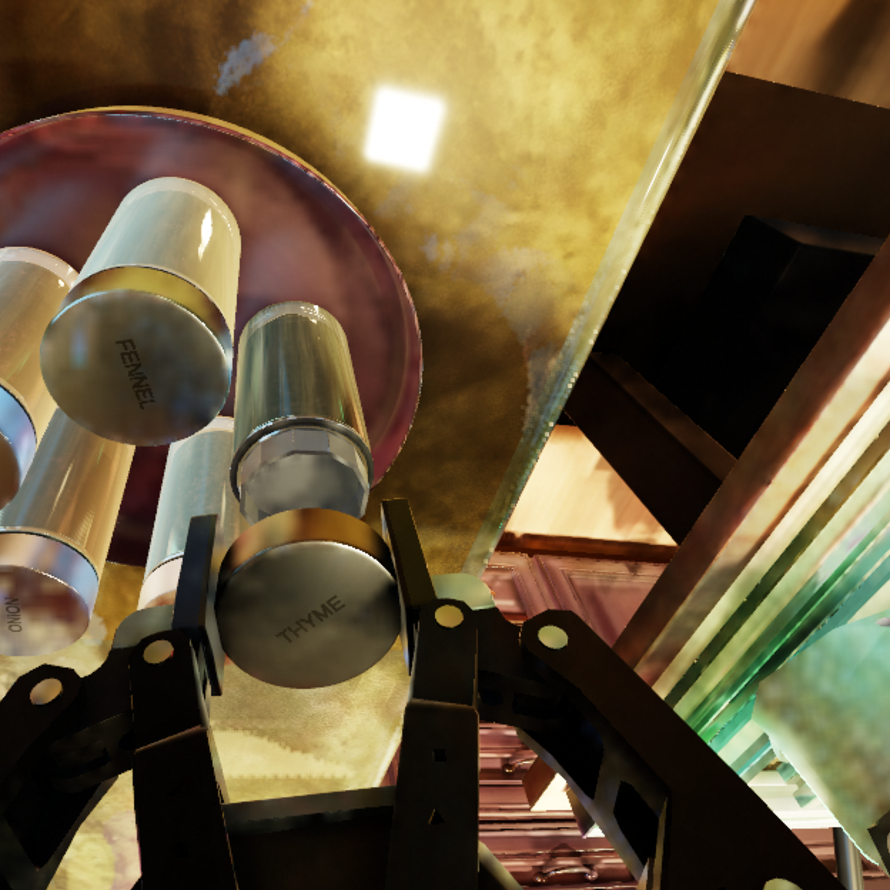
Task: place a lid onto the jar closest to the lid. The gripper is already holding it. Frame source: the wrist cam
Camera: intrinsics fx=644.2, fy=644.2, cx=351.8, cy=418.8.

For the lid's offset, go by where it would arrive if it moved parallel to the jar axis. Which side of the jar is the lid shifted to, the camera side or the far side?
The camera side, 2.5 mm.

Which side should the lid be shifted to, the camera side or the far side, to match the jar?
The far side, 2.5 mm.

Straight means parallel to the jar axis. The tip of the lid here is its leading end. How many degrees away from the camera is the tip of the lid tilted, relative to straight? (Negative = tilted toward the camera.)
11°

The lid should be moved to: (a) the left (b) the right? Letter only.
b
